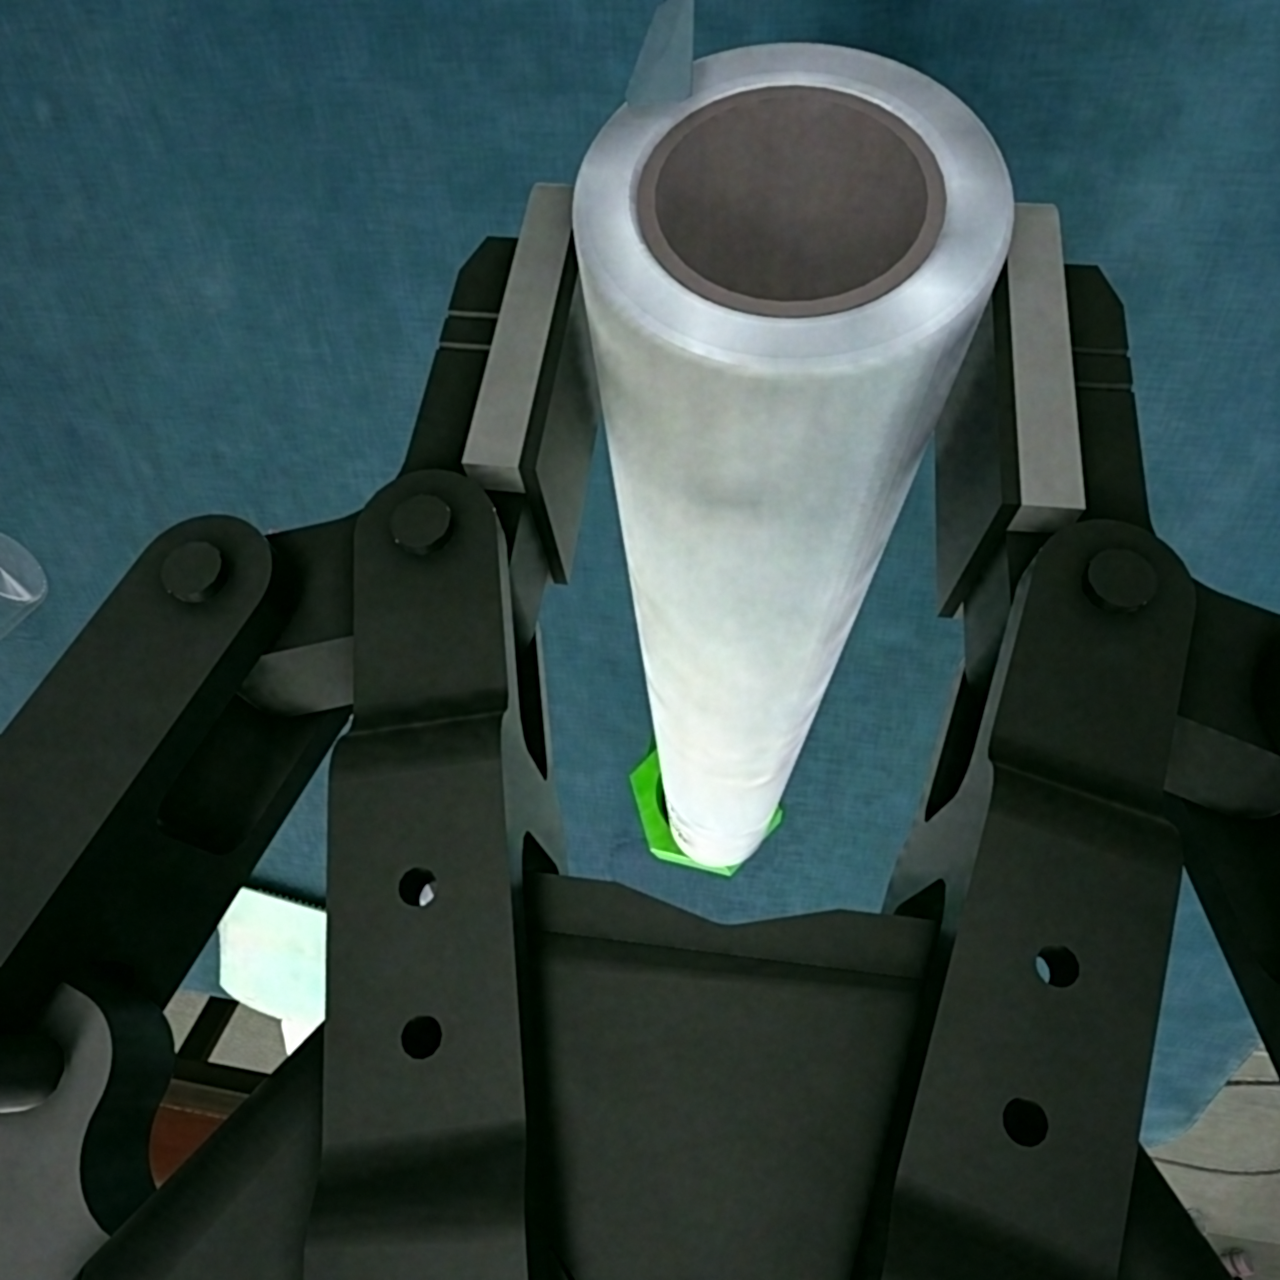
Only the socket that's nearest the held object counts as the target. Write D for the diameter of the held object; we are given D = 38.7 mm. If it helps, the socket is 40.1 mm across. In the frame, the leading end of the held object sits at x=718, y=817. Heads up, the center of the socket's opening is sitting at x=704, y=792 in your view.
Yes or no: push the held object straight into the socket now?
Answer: No. Swing the held object's back end 3.7° left and 2.7° down in the image, pivoting on its leading end. Move the held object 5.5 mm left and 10.8 mm up in the image. Then push it straight in.
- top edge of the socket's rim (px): x=703, y=744
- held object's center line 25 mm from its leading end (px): x=719, y=805
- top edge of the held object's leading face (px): x=716, y=770
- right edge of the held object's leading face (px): x=767, y=817
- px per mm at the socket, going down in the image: 2.5
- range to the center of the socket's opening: 37.6 cm
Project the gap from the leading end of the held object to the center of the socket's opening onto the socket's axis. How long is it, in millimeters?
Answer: Unclear when looking along the axis: about 0 to 30 mm. A look from the side would help.
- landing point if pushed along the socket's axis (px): x=718, y=818
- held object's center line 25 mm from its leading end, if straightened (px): x=715, y=808
